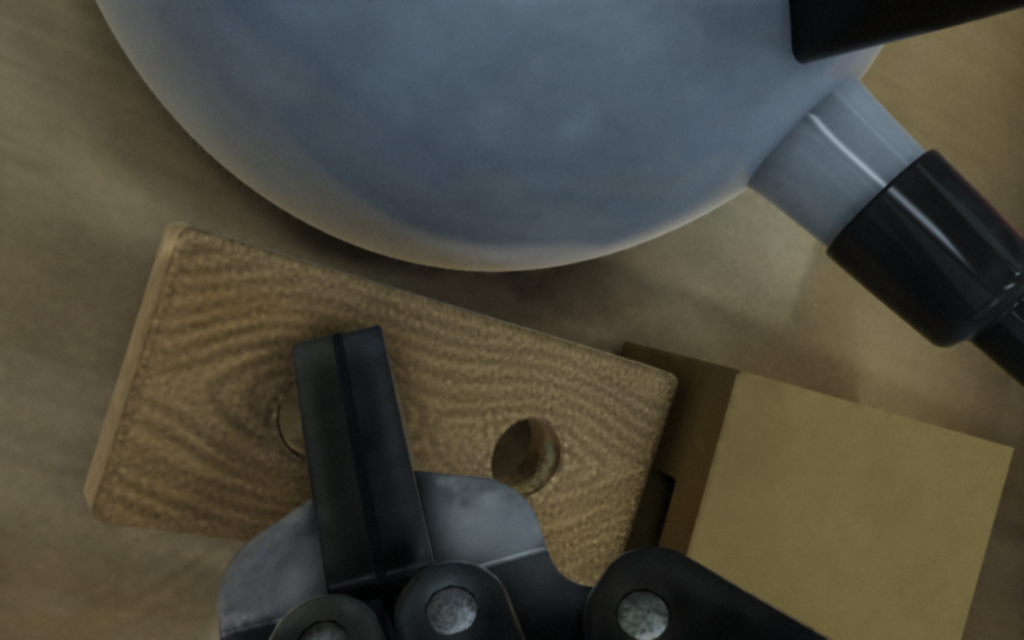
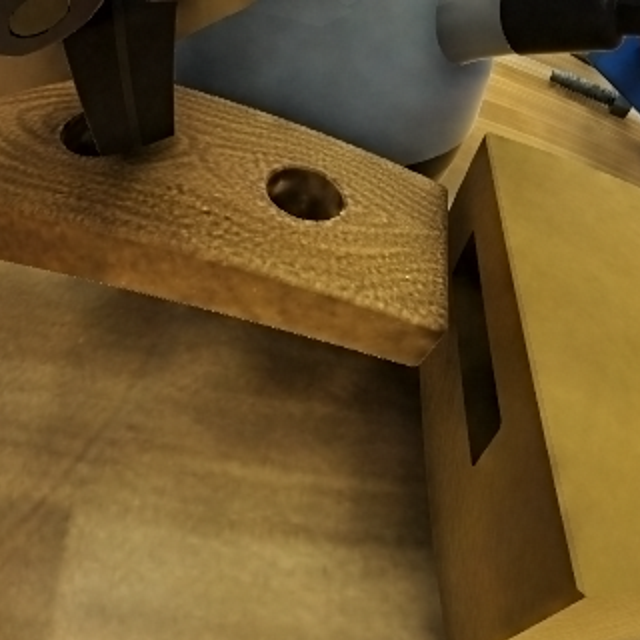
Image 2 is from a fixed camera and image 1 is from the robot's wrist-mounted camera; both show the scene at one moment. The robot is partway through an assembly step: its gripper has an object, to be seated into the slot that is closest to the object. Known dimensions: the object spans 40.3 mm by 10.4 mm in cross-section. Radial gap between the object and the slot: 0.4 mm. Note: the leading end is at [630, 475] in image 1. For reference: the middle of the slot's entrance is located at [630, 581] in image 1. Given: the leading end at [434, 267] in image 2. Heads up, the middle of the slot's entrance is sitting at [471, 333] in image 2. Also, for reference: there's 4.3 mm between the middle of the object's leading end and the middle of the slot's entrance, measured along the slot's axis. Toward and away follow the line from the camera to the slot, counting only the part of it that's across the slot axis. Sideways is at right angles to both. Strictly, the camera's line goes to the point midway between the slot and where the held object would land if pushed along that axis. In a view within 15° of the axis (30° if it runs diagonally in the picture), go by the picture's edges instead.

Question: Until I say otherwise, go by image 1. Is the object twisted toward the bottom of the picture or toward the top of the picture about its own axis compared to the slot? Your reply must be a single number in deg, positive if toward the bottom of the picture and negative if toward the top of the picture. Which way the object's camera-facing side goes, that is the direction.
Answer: 2.0
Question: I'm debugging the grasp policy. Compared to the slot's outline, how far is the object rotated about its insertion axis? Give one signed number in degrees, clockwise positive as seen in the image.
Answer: 2.0°
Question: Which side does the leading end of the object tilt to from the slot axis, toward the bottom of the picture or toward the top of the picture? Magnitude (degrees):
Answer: Up, 1.1°
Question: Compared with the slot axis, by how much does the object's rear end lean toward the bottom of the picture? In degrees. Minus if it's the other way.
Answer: 1.1
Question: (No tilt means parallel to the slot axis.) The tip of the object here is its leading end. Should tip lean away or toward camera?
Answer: toward
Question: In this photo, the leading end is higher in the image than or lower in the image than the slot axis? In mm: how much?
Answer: Higher, 18.5 mm
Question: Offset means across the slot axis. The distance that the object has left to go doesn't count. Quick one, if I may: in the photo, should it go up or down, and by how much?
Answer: Down, 18.5 mm
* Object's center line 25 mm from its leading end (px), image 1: [519, 451]
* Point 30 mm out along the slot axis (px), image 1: [478, 553]
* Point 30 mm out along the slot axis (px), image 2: [275, 307]
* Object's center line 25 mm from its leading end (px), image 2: [304, 218]
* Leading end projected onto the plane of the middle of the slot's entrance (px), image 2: [457, 271]
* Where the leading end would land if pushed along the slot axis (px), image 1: [650, 480]
